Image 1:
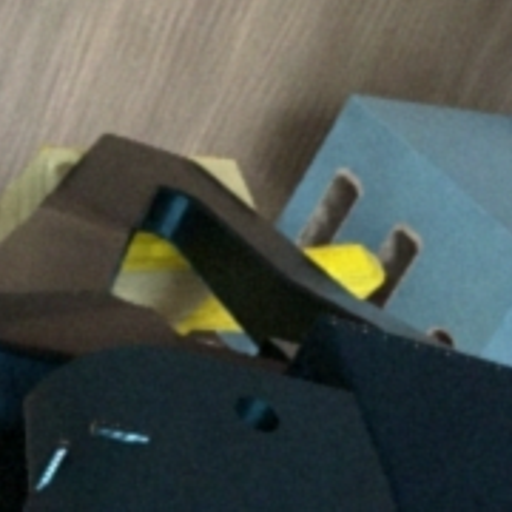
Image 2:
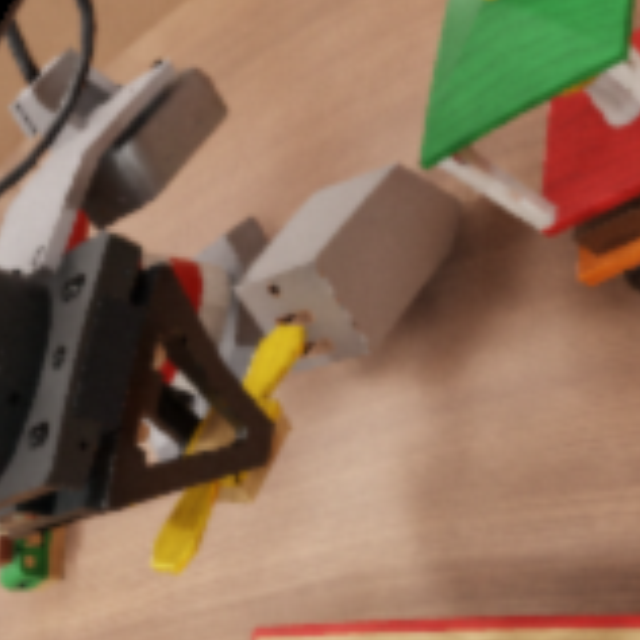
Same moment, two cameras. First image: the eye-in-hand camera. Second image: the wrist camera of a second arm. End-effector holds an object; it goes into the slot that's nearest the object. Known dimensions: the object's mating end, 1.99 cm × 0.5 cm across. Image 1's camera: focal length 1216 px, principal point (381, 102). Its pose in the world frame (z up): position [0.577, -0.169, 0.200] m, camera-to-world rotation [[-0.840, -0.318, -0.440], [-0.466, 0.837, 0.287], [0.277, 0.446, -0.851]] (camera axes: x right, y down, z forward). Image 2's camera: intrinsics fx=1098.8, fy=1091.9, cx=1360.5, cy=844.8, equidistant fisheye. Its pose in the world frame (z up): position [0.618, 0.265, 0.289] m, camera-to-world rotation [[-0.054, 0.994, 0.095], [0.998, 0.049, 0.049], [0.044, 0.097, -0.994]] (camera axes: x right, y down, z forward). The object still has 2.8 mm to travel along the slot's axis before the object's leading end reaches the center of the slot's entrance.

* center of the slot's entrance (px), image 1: (377, 287)
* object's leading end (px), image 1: (358, 287)
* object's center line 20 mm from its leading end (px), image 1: (267, 291)
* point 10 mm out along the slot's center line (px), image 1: (338, 290)
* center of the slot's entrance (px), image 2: (294, 320)
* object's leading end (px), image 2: (293, 328)
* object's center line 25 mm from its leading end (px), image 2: (259, 385)
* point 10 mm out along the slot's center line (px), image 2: (279, 341)
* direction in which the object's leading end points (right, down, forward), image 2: [0.02, -0.94, 0.34]
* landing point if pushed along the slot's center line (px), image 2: (297, 322)
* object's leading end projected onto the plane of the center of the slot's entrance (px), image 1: (368, 286)
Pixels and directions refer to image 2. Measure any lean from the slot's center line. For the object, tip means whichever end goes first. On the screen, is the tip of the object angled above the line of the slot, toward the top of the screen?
Yes
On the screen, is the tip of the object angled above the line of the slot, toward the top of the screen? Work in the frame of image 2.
Yes
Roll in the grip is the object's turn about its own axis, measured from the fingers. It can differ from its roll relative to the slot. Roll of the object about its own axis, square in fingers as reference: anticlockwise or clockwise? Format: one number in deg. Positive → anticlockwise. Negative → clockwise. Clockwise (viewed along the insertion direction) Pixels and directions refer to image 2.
-18
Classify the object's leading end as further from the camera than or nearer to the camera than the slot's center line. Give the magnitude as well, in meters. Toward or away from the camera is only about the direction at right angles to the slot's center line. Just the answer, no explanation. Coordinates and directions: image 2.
0.000 m
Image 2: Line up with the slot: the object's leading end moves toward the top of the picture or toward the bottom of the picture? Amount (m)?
0.002 m up
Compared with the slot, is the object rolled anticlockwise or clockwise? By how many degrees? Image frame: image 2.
19° clockwise
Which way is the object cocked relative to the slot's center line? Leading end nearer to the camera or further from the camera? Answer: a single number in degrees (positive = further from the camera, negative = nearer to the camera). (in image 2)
0
